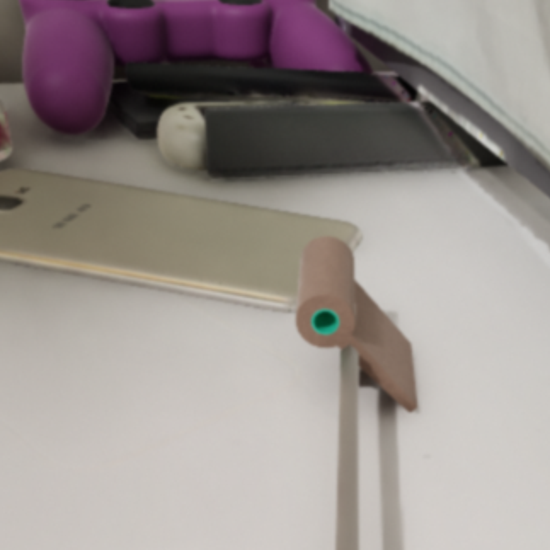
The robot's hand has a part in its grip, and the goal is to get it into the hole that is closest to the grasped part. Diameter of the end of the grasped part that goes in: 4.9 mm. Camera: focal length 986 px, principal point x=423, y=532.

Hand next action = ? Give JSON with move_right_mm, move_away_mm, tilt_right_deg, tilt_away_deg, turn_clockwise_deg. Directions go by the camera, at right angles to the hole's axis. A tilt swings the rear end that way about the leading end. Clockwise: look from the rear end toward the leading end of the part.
{"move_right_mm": -6.6, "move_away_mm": -5.9, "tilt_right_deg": 0, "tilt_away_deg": 0, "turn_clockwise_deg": 0}
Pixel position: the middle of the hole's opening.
x=325, y=321
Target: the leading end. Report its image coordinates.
x=349, y=344
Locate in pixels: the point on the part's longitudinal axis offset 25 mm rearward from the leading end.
x=348, y=392
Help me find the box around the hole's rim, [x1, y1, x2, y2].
[313, 311, 336, 332]
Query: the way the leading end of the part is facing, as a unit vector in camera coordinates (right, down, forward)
[-0.05, -0.63, 0.77]
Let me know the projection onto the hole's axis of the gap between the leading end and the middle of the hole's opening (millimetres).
1.5
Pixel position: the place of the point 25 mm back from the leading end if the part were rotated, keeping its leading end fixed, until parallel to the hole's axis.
x=349, y=392
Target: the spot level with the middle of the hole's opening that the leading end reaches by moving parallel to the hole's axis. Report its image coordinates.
x=349, y=342
